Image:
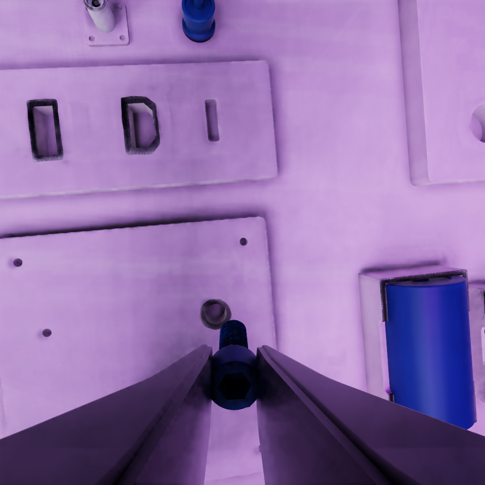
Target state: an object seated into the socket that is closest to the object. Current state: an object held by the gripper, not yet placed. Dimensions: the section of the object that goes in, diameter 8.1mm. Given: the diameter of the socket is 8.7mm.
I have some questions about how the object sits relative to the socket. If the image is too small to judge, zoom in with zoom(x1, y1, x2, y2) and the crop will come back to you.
zoom(140, 270, 280, 410)
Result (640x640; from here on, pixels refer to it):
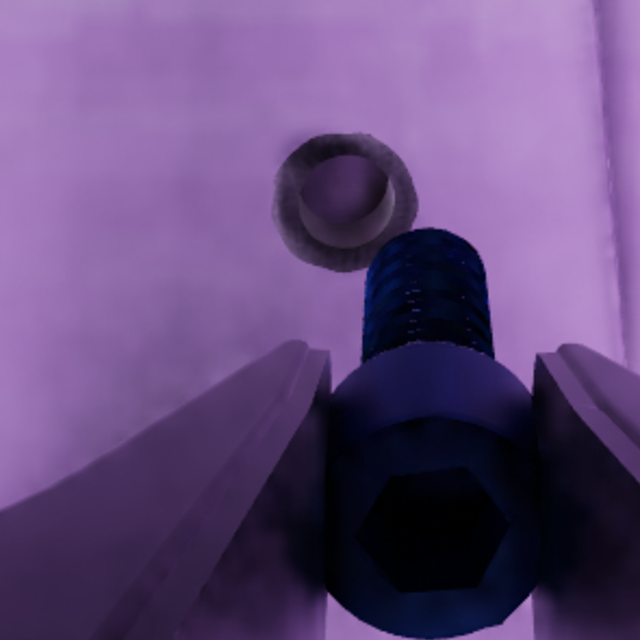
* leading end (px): (426, 281)
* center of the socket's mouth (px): (347, 202)
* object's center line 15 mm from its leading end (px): (429, 395)
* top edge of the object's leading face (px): (426, 224)
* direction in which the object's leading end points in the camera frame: [-0.04, -0.19, 0.98]
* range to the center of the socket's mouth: 15.1 cm
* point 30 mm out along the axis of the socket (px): (362, 297)
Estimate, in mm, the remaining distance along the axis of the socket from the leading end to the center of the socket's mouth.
Unclear from nearly end-on: probably 29 to 45 mm. A side view would help.
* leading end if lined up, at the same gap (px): (370, 342)
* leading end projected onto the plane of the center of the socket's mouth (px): (387, 158)
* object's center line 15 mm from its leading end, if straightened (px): (448, 354)
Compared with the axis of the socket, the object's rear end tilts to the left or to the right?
left
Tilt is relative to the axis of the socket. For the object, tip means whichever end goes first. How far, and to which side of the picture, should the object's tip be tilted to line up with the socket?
4.3° to the left
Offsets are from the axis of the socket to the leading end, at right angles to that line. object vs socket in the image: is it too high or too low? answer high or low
high
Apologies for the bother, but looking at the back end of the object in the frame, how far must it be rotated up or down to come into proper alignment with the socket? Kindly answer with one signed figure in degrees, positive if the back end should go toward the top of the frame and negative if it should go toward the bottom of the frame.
+9.5°
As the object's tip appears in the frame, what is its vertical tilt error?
Tip tilted up
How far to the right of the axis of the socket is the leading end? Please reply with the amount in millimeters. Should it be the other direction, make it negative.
3.8
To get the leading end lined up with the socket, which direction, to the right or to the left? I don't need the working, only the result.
left
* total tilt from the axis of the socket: 10.5°
